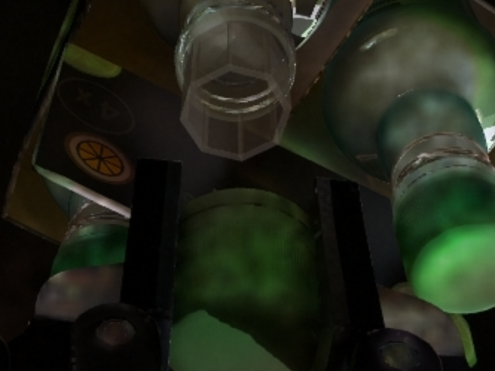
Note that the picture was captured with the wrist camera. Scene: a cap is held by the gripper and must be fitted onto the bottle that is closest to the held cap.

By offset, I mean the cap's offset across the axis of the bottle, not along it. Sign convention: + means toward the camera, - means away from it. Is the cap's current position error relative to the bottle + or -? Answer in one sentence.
The error is -.
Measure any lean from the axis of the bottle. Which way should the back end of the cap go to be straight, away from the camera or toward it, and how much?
Toward the camera, 10.4 degrees.
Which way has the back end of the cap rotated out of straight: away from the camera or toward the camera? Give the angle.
Away from the camera, 10.4°
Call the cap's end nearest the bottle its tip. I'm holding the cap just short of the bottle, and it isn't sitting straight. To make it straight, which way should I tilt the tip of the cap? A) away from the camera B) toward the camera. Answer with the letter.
A
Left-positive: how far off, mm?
-1 mm
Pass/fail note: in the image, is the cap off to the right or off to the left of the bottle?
Off to the right
